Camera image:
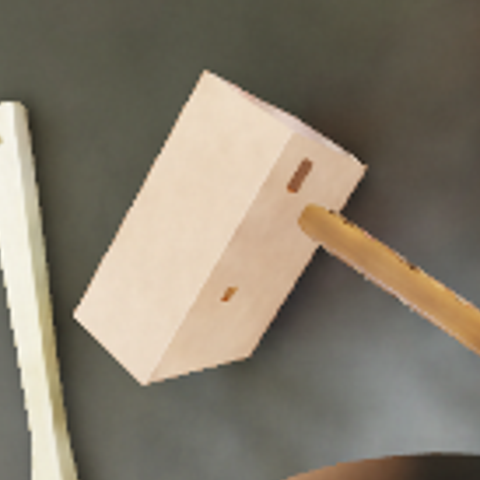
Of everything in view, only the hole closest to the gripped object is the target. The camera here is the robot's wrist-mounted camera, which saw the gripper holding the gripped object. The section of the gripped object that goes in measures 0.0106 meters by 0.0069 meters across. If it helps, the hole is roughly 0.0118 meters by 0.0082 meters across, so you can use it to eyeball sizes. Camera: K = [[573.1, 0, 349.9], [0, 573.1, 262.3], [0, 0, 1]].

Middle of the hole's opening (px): [299, 176]
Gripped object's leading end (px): [305, 212]
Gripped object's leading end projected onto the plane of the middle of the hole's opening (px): [281, 195]
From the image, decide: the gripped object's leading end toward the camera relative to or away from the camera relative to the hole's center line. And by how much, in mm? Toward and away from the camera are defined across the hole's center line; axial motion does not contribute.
Hard to tell from this view: probably between 7.0 mm toward and 4.0 mm away. I'd look again from closer, or from another side.
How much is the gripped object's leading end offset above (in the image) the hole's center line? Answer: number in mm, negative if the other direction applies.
-8.2
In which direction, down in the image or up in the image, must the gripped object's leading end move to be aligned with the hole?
Up
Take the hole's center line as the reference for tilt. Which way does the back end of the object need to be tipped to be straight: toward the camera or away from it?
The back end needs to be tipped toward the camera.
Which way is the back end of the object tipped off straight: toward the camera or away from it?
The back end is tipped away from the camera.
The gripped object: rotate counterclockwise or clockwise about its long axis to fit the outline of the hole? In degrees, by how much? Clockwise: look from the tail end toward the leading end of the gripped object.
Hard to tell from this view: probably between 26.0 degrees clockwise and 21.0 degrees counterclockwise. I'd look again from closer, or from another side.
